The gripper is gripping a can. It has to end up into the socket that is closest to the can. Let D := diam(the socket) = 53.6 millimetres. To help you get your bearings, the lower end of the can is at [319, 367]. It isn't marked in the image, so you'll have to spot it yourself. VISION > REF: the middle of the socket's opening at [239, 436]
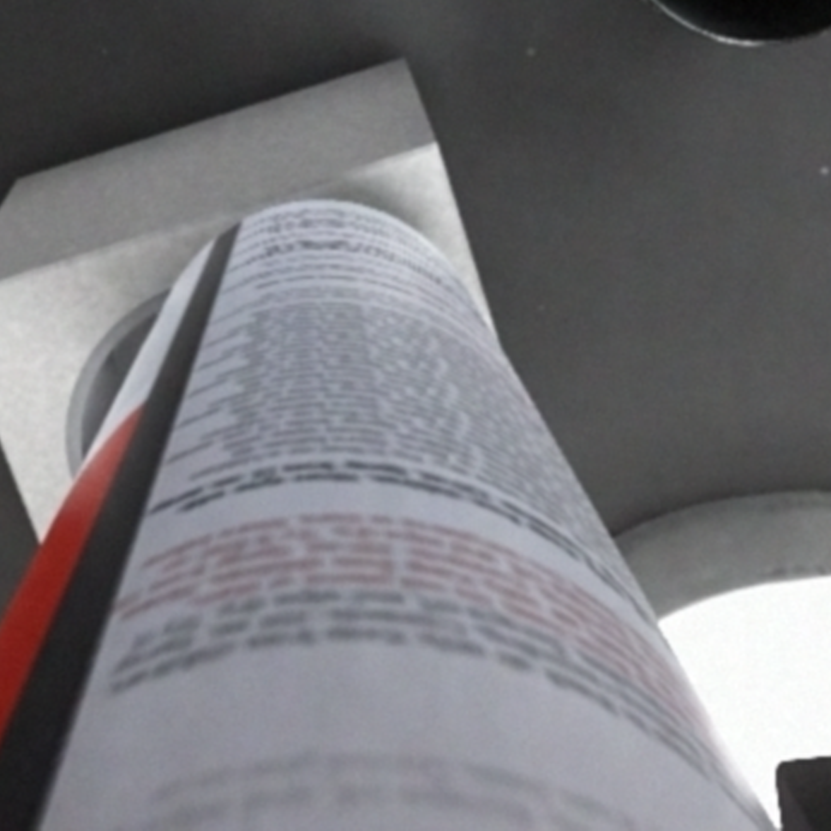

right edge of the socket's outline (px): [396, 433]
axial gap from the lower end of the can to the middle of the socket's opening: 1.05 cm
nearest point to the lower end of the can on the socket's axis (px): [236, 481]
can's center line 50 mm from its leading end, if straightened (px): [334, 657]
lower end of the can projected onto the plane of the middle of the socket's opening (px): [317, 328]
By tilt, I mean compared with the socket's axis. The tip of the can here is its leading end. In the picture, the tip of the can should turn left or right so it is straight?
left
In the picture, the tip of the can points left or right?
right
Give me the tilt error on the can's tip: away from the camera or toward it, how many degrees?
Away from the camera, 16°
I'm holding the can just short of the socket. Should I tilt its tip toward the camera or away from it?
Toward the camera.
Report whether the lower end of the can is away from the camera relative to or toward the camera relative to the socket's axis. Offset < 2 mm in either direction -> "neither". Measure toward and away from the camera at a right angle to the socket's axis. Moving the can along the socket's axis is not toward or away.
toward
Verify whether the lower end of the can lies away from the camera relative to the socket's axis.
no
